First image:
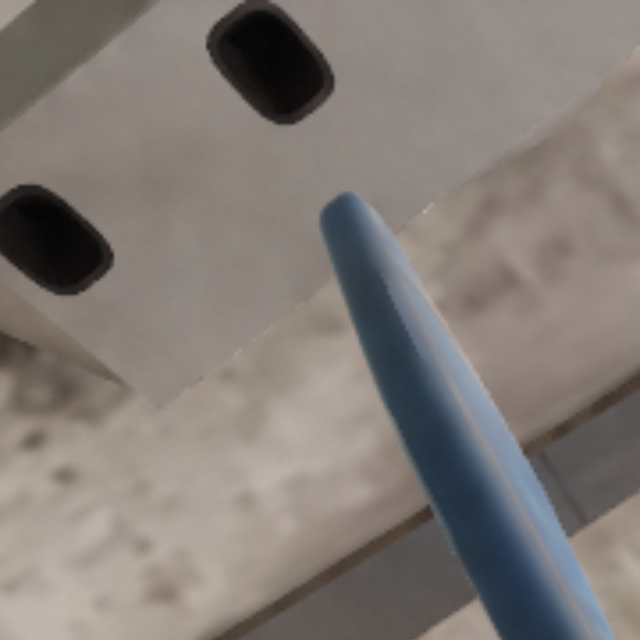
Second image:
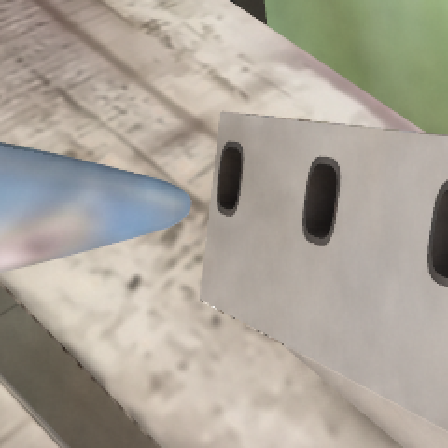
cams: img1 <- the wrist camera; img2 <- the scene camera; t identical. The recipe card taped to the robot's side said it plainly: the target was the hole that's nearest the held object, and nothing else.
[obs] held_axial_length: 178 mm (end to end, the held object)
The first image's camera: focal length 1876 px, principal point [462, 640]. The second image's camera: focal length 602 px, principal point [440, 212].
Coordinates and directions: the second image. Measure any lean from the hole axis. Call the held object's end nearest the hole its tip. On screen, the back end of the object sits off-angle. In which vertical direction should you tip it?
Up
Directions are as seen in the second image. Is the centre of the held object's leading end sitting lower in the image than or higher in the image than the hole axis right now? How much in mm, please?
lower, 1.6 mm
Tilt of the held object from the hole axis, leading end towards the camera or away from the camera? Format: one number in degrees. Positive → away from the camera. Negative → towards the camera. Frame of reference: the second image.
-1
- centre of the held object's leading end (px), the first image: [340, 202]
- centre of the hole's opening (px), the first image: [271, 63]
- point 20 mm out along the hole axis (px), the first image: [319, 163]
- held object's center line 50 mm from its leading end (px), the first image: [510, 542]
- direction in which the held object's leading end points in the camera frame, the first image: [-0.34, -0.75, 0.57]
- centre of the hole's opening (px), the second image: [320, 200]
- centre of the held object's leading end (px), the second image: [189, 203]
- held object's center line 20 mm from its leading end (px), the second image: [43, 206]
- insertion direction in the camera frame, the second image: [0.65, 0.03, 0.76]
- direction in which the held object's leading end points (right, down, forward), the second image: [0.67, -0.03, 0.75]
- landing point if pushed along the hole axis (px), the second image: [319, 209]
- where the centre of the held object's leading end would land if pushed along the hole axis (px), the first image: [278, 74]
